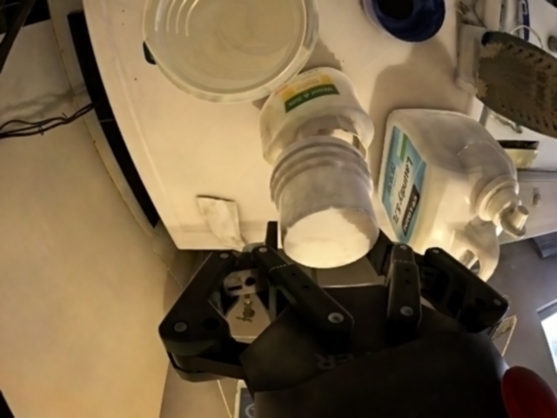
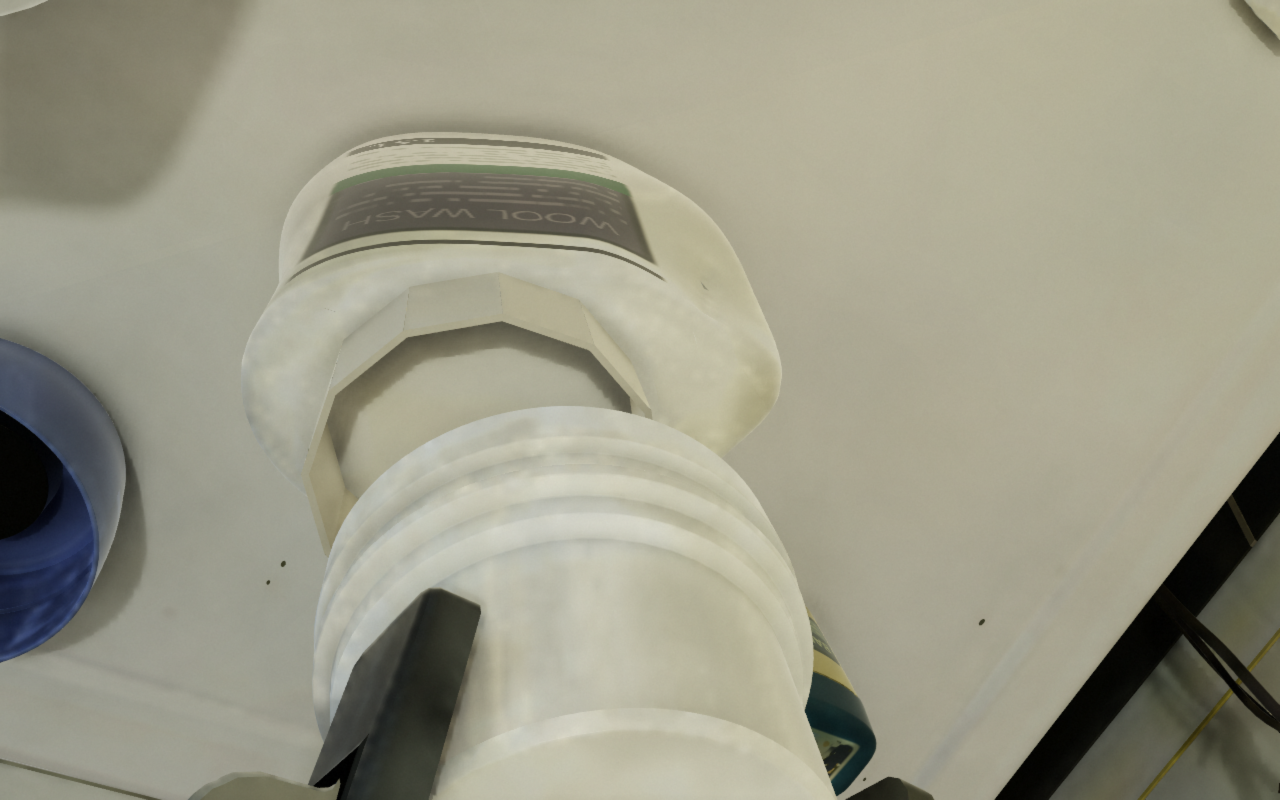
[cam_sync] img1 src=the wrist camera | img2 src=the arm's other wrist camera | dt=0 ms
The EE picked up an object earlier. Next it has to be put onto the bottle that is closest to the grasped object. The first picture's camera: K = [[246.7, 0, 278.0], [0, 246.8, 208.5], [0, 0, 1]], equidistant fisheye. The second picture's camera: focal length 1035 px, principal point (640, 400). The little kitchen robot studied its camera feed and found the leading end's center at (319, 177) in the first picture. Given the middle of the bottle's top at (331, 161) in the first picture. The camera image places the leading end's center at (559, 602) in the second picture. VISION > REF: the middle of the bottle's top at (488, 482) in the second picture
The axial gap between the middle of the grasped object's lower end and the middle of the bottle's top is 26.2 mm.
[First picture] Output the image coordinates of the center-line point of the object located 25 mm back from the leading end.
(323, 199)

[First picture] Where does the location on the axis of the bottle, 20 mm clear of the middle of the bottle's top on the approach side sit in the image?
(335, 175)

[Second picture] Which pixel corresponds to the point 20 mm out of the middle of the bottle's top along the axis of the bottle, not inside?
(490, 539)

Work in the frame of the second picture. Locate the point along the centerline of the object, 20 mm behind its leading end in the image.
(569, 679)

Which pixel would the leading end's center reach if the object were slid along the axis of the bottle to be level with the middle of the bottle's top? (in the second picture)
(548, 522)

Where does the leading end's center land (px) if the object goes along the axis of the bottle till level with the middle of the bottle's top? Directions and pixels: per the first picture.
(316, 159)

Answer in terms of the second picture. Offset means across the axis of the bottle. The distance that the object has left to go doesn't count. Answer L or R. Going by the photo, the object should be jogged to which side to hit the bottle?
L

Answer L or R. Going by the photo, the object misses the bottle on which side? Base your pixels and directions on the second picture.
R

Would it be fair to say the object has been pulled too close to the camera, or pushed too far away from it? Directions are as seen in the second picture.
pushed

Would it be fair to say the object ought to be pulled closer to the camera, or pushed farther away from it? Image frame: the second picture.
pulled
